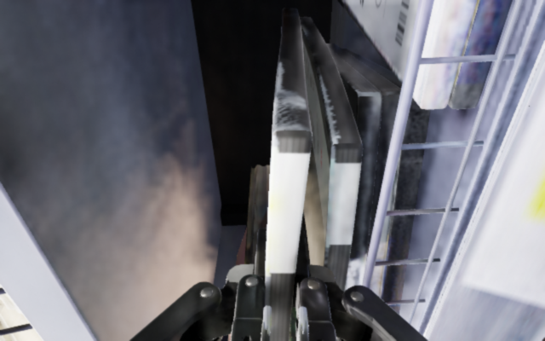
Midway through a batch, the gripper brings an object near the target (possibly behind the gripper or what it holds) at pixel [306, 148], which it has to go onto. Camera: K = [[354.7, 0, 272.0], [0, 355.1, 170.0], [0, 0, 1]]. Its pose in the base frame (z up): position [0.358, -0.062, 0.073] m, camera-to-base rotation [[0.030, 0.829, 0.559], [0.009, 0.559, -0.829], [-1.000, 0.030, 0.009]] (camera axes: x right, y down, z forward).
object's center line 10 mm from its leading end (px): x=280, y=155
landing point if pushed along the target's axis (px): x=310, y=155
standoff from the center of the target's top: 9.6 mm
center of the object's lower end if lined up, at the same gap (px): x=293, y=149
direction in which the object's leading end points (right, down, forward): [1.00, 0.05, -0.02]
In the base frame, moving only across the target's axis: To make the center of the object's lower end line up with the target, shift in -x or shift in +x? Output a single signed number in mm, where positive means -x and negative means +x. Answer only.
-9.1
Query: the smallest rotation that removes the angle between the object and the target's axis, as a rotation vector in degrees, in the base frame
[-3, 4, 0]
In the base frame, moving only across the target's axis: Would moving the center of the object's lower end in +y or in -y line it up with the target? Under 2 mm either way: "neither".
-y
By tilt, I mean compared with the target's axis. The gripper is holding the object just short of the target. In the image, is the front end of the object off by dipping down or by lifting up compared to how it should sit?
down
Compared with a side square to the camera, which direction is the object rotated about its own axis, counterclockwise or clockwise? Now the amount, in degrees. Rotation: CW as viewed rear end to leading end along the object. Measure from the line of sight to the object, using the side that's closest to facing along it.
32° clockwise
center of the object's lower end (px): x=295, y=156
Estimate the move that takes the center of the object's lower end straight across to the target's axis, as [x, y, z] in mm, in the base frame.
[9.1, -24.5, 0.0]
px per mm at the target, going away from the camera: 0.1
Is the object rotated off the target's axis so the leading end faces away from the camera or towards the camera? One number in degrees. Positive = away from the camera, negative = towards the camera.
-1
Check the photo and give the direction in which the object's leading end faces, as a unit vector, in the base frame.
[0.06, 0.05, -1.00]
